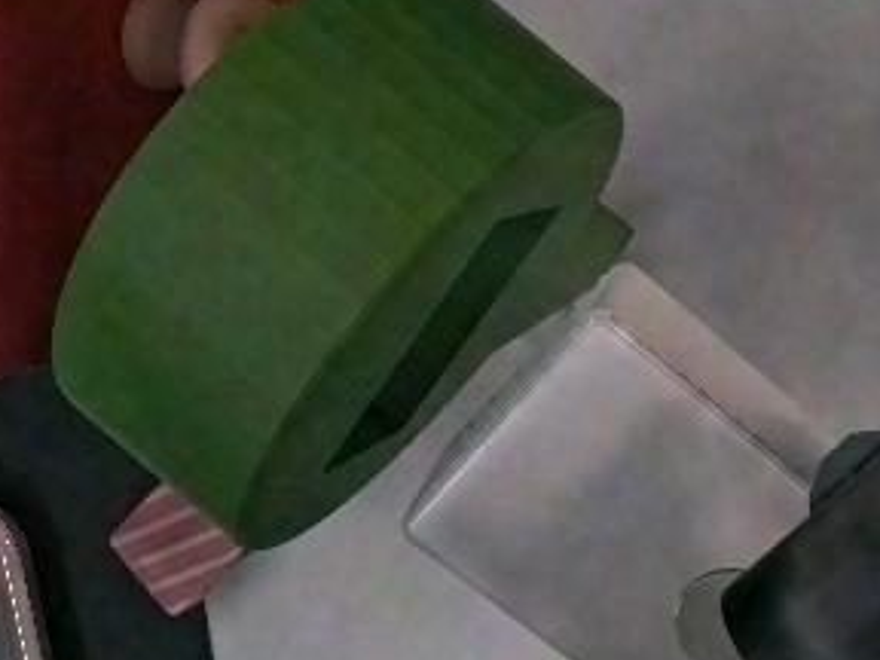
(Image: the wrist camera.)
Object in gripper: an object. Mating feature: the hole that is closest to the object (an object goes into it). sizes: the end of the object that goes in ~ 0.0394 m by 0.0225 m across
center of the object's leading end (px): (507, 388)
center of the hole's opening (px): (444, 336)
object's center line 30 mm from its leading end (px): (688, 537)
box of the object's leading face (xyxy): [391, 250, 619, 531]
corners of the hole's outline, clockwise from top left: (497, 219), (564, 203), (403, 428), (318, 476)
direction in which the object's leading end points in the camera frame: [-0.76, -0.63, -0.19]
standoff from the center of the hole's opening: 13.4 mm
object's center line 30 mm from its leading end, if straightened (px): (694, 544)
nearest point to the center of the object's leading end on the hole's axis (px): (519, 399)
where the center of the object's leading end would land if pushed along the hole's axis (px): (424, 318)
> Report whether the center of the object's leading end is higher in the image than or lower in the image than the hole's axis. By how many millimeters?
higher, 0.1 mm
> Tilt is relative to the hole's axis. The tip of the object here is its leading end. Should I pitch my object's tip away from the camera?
Yes.
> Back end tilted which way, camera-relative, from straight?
Away from the camera.
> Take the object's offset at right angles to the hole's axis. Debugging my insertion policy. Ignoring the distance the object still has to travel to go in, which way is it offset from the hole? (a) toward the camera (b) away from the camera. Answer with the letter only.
a
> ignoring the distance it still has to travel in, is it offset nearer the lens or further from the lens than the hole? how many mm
nearer the lens, 16.3 mm
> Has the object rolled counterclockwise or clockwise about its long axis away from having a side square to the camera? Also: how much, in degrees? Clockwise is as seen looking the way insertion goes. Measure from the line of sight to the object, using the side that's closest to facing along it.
counterclockwise, 23.9°
